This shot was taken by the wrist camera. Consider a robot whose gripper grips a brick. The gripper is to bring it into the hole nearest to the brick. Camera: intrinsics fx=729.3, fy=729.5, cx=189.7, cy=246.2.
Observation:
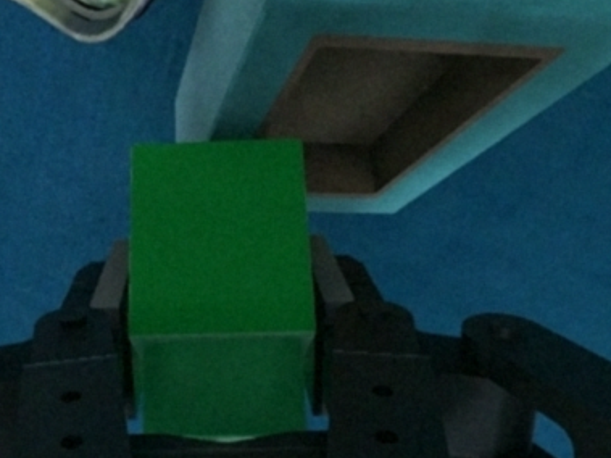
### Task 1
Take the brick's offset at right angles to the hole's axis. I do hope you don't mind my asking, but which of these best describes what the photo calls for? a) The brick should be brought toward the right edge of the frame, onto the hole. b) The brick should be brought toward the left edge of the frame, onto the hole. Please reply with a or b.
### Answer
a
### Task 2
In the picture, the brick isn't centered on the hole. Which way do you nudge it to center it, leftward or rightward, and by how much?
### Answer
Rightward, 28.0 mm
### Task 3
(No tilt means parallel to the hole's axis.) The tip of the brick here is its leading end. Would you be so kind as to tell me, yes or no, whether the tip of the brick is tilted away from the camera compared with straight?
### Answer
Yes
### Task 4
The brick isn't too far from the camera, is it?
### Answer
Yes, it is.
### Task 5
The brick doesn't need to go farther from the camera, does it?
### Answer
No, it doesn't.
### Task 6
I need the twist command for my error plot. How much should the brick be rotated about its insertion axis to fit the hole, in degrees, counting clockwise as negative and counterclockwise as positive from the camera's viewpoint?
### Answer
-10°
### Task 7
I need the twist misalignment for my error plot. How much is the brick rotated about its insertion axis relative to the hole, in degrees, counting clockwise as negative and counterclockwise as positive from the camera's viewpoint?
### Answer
10°
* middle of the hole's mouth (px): (353, 138)
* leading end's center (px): (217, 206)
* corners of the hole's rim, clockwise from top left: (319, 45), (544, 58), (374, 194), (229, 190)
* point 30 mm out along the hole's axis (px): (365, 296)
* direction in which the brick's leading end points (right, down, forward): [-0.01, -0.94, 0.33]
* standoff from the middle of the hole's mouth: 5.4 mm
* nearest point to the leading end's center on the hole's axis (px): (355, 165)
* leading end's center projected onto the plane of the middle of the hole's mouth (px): (216, 183)
